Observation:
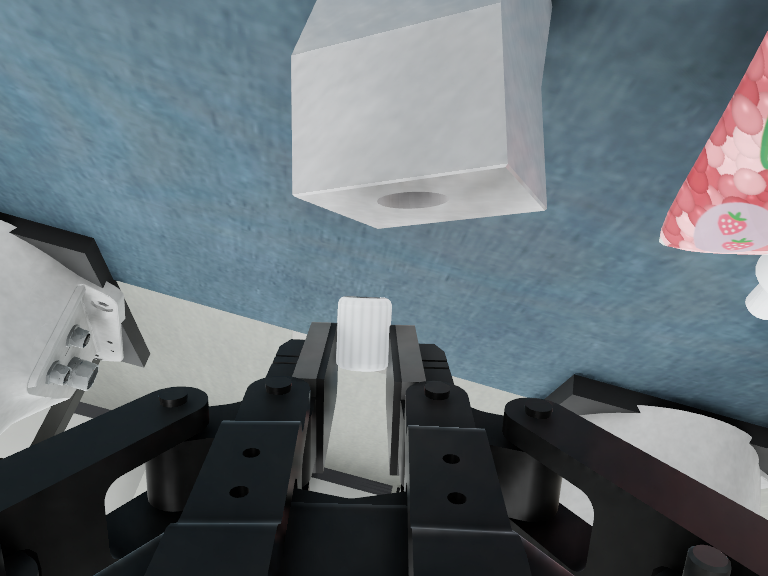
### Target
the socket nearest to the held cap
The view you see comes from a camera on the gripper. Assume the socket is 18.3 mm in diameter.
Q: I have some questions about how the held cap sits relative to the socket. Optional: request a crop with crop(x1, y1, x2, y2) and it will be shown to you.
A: crop(250, 180, 560, 490)
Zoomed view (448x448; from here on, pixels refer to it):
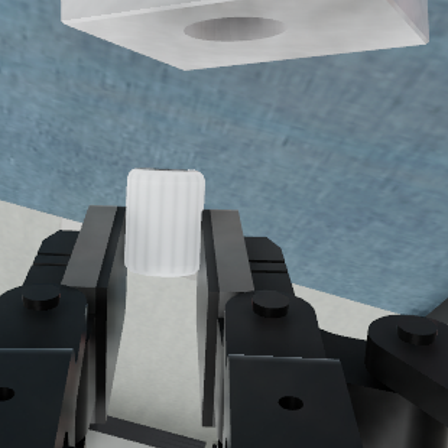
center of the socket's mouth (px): (235, 29)
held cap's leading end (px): (166, 169)
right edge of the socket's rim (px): (287, 28)
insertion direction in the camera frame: [-0.02, -1.00, 0.09]
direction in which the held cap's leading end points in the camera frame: [0.04, -1.00, -0.01]
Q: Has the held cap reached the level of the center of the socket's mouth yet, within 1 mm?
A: no
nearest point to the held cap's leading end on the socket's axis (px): (239, 166)
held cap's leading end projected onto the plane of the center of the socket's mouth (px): (163, 35)
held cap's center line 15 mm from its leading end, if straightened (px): (168, 254)
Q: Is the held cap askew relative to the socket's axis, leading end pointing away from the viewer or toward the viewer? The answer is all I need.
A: toward
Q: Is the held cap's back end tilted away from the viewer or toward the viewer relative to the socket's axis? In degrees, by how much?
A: away, 5.8°
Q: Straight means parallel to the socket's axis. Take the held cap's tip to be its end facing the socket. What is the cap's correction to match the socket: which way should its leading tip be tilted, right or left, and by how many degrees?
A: Left, 3.9 degrees
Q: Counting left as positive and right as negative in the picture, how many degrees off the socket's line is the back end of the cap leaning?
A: 3.9°
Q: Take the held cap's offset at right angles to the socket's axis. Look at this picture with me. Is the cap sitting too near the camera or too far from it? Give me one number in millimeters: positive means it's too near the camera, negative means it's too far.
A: -2.7 mm
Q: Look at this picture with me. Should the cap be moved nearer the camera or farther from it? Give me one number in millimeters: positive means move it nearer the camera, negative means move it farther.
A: +2.7 mm
